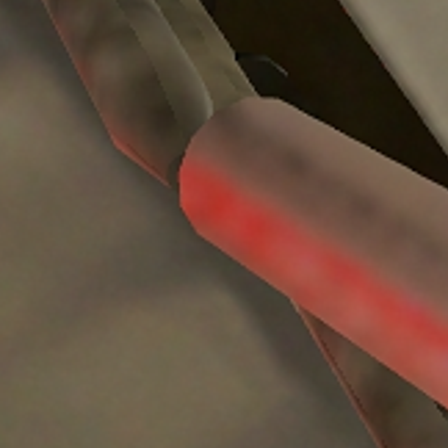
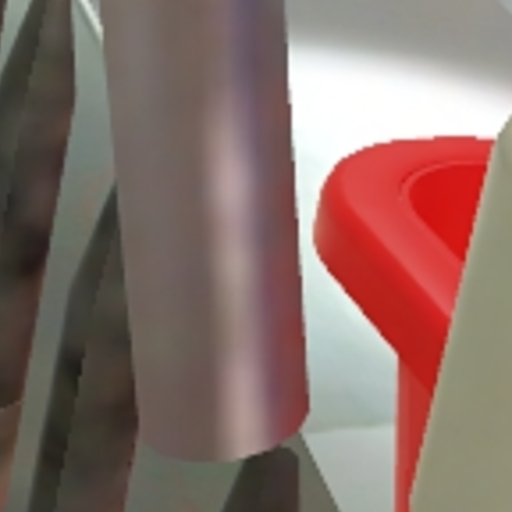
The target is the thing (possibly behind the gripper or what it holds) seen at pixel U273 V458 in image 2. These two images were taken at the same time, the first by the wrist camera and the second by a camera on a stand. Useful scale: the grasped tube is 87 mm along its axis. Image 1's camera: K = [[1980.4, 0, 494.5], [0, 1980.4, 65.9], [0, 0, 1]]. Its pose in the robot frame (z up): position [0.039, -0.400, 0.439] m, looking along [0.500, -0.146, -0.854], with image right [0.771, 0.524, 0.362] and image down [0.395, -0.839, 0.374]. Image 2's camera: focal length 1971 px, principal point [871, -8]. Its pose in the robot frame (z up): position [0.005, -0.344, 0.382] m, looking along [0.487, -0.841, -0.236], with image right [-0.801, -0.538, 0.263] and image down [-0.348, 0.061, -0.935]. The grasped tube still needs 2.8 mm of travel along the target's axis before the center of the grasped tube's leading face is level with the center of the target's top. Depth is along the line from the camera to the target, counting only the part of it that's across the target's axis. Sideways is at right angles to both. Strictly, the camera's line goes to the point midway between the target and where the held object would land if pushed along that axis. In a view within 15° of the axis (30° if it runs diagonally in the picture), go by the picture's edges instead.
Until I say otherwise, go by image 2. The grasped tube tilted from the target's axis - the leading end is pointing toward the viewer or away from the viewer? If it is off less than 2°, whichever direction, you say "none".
Away
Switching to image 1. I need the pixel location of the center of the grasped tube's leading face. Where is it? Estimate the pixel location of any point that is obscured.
[250, 173]
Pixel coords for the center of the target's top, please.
[191, 173]
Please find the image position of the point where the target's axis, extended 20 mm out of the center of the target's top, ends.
[259, 295]
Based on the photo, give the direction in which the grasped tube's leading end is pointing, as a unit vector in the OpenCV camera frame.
[-0.56, -0.24, 0.80]
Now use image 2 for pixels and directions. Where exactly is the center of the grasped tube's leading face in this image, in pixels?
[224, 416]
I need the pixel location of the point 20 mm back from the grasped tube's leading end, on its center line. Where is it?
[205, 170]
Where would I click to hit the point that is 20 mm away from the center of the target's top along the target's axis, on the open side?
[325, 214]
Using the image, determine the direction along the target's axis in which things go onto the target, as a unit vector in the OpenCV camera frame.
[-0.26, 0.94, 0.24]
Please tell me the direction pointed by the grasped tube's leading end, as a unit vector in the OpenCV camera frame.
[-0.04, 0.94, 0.34]
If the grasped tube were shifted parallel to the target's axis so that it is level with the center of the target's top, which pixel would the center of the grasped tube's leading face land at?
[218, 449]
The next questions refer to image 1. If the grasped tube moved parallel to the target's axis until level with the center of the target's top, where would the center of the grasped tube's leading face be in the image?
[241, 158]
